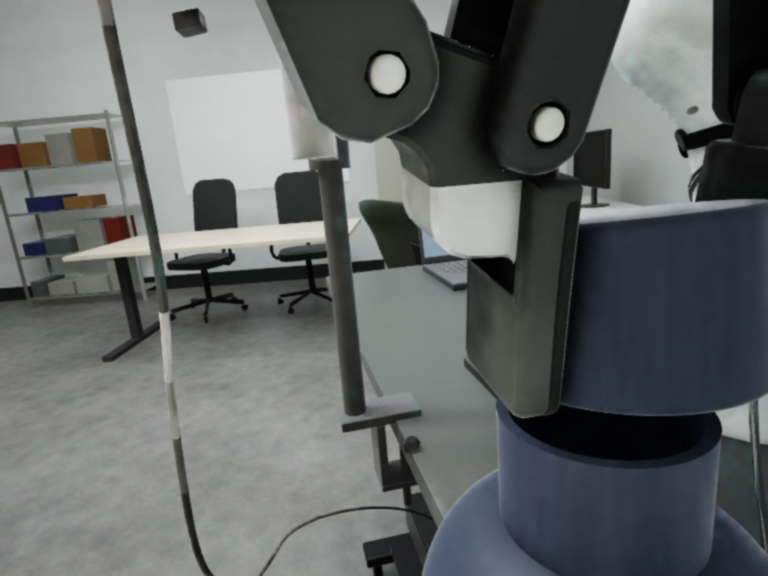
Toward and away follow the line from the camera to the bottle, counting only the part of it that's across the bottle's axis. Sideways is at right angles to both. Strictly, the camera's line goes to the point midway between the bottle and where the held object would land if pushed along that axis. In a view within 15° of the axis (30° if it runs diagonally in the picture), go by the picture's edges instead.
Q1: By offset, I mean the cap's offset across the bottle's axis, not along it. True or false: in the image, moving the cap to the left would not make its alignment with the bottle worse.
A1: True
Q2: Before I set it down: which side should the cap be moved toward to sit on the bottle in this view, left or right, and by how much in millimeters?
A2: Left, 4.8 millimeters
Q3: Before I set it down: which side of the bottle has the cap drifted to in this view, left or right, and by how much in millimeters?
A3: Right, 4.8 millimeters
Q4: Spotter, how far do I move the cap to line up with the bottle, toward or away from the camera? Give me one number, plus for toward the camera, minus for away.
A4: +4.7 mm
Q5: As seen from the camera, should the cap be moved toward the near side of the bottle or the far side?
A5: near
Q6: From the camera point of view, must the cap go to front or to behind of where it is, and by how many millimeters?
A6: To front, 4.7 mm
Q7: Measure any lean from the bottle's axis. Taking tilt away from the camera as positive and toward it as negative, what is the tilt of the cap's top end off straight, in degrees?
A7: +5°
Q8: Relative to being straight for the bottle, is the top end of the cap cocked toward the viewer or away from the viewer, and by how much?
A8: Away from the viewer, 5°
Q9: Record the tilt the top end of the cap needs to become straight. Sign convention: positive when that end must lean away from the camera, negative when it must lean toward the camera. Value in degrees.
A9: -5°
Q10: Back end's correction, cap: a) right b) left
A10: a
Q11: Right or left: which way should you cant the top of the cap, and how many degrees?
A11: Right, 4 degrees
